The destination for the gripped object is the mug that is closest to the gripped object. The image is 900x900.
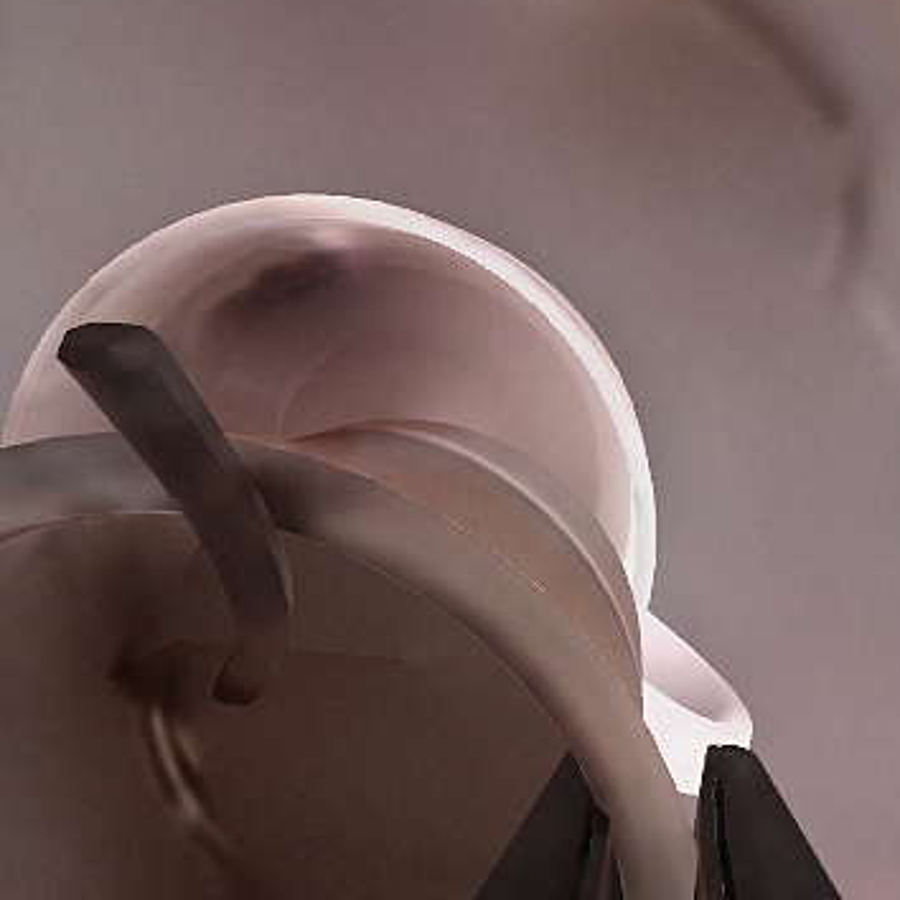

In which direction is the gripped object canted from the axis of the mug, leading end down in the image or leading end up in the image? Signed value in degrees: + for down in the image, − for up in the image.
4
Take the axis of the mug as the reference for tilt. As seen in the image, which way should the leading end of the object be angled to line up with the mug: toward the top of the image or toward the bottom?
top
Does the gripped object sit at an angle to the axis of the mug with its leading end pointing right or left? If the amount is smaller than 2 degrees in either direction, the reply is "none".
none
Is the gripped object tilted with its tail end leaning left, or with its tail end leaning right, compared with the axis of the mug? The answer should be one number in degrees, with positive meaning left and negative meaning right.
-1
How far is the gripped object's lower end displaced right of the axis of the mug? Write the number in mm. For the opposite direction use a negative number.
13.5
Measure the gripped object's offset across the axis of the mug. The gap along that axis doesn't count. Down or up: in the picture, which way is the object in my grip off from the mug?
down
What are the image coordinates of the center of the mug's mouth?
(322, 534)
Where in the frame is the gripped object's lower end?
(405, 654)
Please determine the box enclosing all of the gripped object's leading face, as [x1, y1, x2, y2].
[169, 419, 640, 880]
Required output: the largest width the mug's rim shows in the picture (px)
640 px
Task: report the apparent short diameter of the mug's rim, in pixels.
600 px
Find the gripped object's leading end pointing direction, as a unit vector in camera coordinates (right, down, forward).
[0.01, -0.08, 1.00]
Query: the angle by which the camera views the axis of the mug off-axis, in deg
23 degrees
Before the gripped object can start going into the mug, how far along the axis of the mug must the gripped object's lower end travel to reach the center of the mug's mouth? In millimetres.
5.5 mm
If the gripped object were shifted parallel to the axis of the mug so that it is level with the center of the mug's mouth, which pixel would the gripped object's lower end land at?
(413, 641)
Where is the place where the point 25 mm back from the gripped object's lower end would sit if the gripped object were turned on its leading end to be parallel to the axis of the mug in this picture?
(357, 727)
